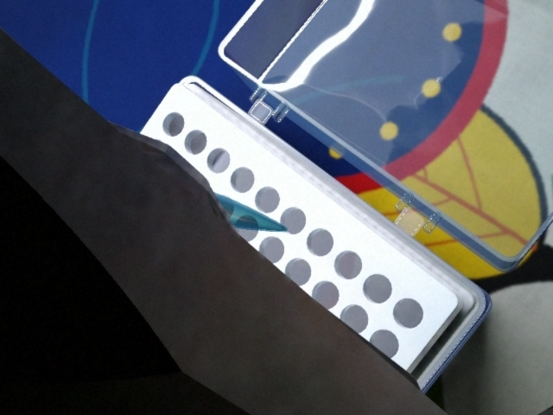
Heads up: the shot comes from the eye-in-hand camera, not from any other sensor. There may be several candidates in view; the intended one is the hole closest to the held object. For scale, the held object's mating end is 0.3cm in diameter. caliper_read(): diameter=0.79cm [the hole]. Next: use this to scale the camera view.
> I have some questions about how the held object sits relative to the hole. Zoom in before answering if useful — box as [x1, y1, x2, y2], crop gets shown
[230, 180, 330, 280]
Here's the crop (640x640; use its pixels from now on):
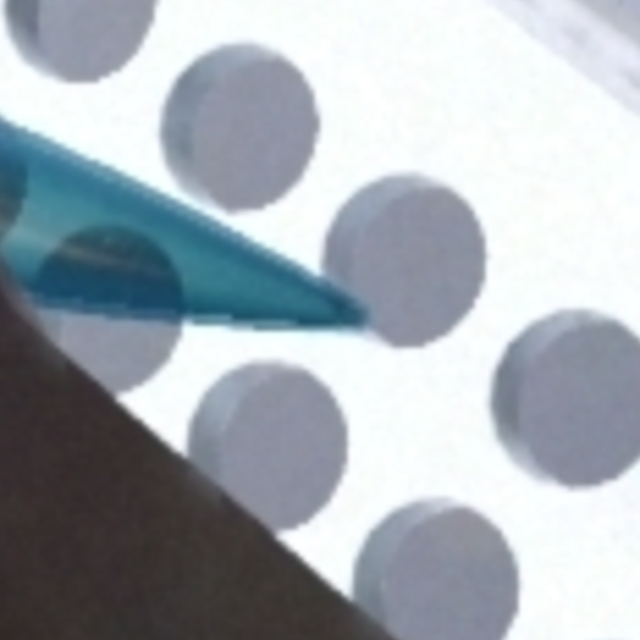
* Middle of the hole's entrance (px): [404, 261]
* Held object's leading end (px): [356, 317]
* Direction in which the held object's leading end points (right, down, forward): [0.37, 0.13, 0.92]
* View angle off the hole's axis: 21.7 degrees
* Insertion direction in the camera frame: [0.37, 0.14, 0.92]
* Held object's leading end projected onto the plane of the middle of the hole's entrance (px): [374, 323]

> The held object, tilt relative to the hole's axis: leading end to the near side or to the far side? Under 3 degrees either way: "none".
none
